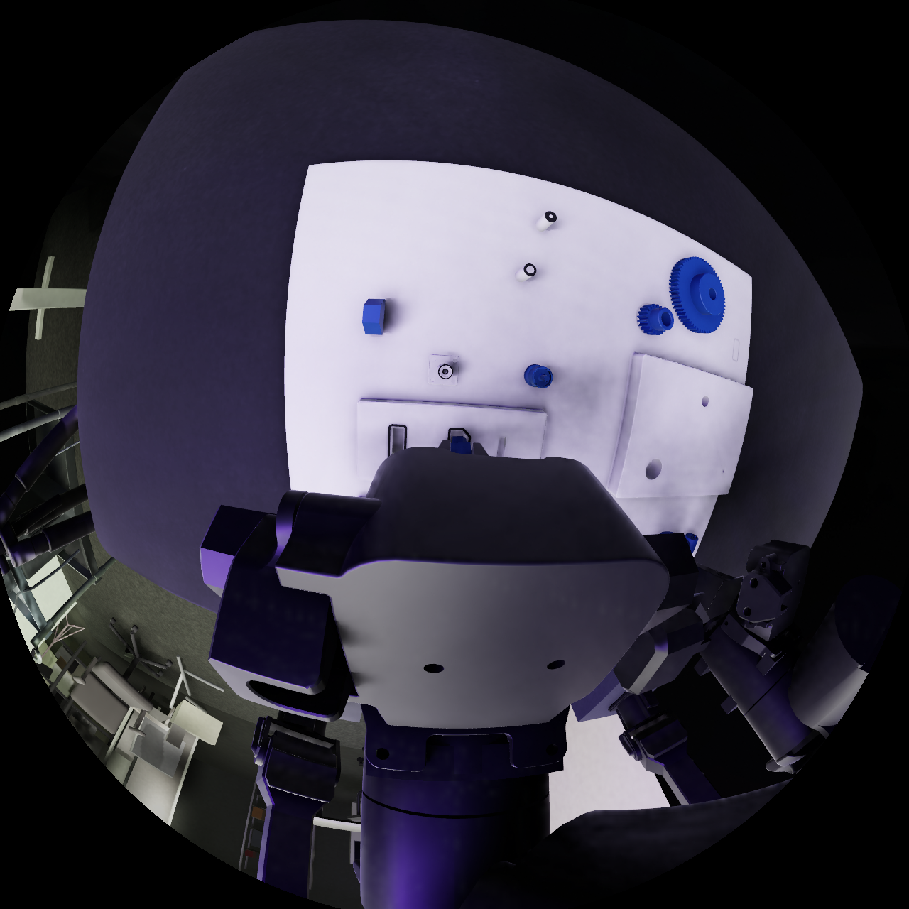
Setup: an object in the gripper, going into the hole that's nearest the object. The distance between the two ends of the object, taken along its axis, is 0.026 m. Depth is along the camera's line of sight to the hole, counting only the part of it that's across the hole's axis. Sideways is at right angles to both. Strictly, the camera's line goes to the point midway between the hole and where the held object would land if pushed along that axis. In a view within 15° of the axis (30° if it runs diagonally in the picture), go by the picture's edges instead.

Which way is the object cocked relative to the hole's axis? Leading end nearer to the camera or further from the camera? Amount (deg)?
Unclear from this view: probably between 34.0° nearer and 6.0° nearer. I'd look again from closer, or from another side.
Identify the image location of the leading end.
(459, 447)
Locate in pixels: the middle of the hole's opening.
(458, 445)
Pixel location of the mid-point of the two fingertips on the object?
(457, 448)
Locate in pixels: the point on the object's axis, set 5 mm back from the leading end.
(459, 452)
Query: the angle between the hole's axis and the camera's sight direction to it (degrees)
18.0°
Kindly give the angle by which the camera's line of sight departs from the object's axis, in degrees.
34.9°
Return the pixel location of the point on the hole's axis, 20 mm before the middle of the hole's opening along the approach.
(462, 456)
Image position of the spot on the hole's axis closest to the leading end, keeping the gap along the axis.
(459, 448)
